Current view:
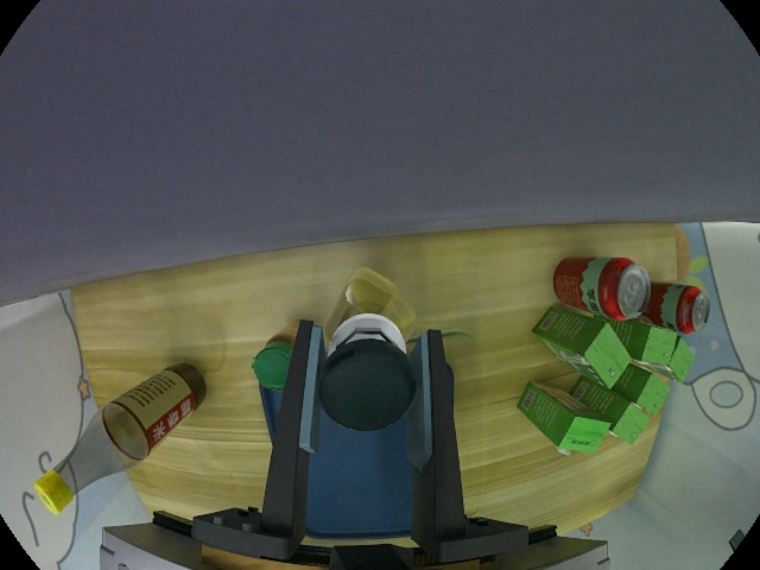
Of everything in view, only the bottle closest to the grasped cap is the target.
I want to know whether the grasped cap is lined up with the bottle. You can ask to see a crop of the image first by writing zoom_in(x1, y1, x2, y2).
zoom_in(280, 300, 430, 450)
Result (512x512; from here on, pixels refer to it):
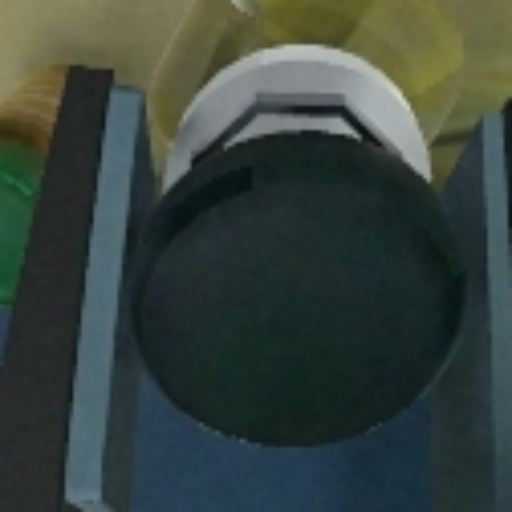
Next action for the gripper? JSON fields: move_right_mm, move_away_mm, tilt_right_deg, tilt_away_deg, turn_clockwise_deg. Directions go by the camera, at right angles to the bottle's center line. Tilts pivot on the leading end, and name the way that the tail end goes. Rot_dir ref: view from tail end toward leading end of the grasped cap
{"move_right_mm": 0.0, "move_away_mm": 0.0, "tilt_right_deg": -2, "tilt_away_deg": -4, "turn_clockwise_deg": 0}
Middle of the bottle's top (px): (297, 207)
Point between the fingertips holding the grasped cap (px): (299, 159)
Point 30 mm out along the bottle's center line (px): (295, 321)
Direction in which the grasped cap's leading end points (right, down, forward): [-0.06, -0.17, 0.98]
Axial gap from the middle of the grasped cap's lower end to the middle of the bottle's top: 20.5 mm
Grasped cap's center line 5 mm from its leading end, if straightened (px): (296, 300)
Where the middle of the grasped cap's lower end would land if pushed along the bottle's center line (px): (297, 207)
